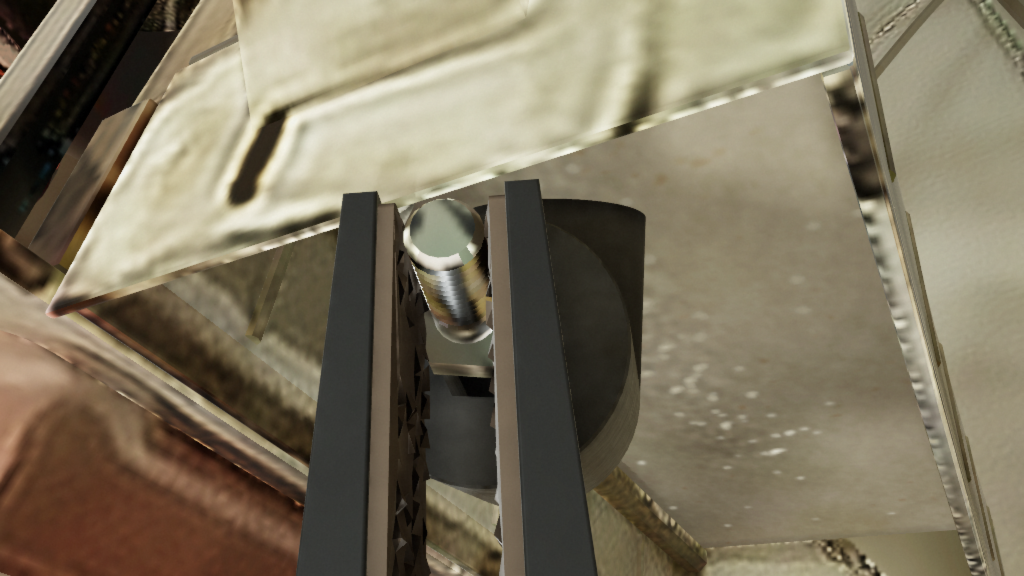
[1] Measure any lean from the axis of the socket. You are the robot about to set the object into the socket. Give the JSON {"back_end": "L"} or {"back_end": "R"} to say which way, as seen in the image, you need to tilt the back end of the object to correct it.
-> {"back_end": "L"}
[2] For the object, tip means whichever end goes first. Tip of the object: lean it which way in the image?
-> Right
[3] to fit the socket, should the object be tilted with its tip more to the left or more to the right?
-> right
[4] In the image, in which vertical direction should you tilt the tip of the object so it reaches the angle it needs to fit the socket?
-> Up
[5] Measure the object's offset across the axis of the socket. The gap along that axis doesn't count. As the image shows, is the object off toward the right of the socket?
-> No
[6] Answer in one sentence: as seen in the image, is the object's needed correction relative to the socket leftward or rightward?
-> Its needed correction is rightward.
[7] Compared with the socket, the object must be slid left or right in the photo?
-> Right
